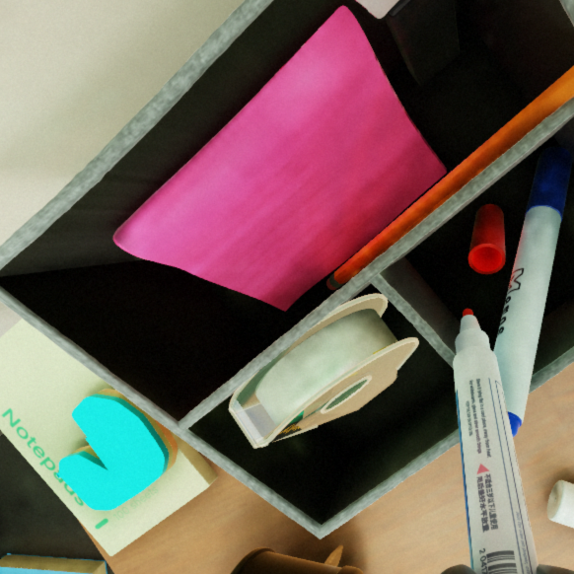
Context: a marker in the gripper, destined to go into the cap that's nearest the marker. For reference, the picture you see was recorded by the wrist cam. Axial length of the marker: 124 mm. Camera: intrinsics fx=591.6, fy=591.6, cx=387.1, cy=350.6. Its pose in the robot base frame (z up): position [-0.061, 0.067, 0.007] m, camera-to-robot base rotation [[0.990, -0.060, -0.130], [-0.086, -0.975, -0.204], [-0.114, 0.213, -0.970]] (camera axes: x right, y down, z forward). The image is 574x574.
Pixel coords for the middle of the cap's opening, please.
(486, 259)
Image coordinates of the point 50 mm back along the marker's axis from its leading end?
(481, 405)
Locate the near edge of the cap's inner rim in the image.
(487, 246)
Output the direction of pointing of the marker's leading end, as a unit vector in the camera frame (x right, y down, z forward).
[0.02, -0.65, 0.76]
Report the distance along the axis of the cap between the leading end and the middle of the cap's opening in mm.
29 mm
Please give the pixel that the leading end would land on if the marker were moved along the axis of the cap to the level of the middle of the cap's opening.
(471, 267)
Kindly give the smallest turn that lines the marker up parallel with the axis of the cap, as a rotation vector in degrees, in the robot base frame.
[1, -7, -4]
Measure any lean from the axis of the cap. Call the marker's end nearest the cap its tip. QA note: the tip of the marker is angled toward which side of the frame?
Left
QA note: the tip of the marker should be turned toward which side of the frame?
Right
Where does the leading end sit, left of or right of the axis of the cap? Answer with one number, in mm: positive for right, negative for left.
-6
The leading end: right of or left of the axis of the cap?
left
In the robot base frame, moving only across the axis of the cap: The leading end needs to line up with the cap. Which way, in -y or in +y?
+y
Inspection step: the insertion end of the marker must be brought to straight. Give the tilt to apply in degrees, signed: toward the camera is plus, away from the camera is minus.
2°
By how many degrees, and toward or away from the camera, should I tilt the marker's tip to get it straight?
2 degrees, toward the camera.
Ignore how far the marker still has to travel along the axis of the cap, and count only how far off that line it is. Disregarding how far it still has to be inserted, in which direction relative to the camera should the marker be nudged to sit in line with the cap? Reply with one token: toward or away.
toward
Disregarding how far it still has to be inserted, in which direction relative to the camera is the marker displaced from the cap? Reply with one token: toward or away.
away
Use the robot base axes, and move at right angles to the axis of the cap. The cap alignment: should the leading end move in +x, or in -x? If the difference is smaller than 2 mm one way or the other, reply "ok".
+x
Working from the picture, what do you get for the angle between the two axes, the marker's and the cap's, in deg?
9 degrees
